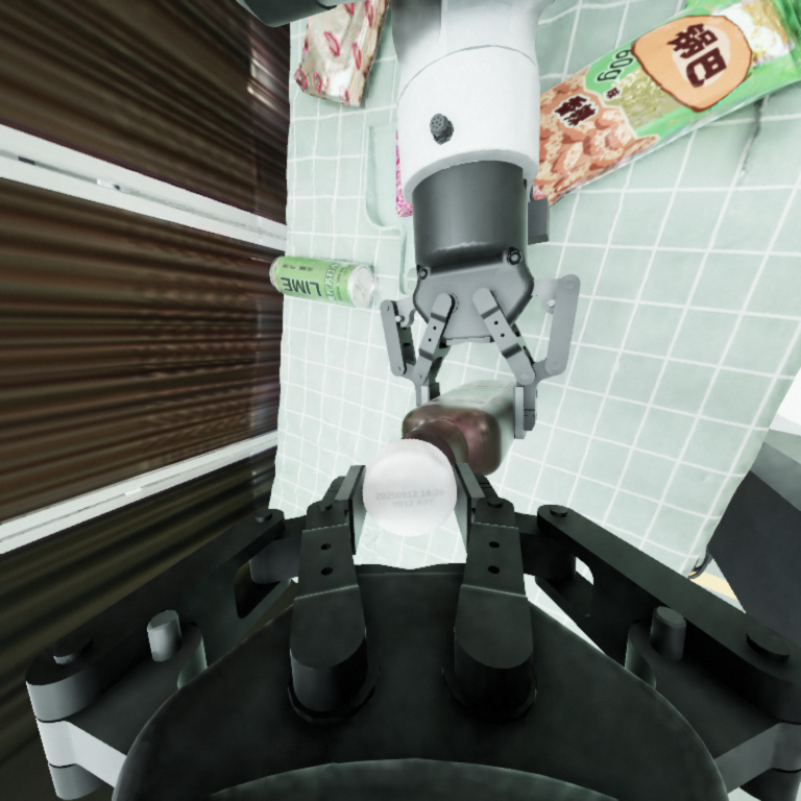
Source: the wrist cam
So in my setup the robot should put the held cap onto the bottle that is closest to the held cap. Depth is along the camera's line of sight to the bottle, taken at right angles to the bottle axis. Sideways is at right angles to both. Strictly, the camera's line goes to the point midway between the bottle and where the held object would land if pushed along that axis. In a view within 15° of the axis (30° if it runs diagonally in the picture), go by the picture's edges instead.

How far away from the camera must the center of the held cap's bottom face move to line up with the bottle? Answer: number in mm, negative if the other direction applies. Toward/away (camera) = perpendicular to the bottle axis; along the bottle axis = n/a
-2

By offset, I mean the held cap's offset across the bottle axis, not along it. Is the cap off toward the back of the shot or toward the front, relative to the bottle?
Toward the back

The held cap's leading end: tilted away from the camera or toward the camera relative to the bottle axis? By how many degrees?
away, 17°

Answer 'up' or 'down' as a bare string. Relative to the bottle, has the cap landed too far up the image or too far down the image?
down

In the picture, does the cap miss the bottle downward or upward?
It misses downward in the picture.

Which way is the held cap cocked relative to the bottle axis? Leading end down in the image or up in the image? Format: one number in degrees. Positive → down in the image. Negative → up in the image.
-21

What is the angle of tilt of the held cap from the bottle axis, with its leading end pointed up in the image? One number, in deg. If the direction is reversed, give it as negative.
21
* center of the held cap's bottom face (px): [409, 479]
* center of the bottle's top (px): [424, 462]
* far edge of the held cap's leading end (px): [382, 509]
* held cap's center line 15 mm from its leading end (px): [409, 496]
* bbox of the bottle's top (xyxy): [395, 429, 456, 493]
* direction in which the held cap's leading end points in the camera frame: [0.02, -0.26, 0.97]
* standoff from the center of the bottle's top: 16 mm
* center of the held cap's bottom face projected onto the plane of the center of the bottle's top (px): [423, 467]
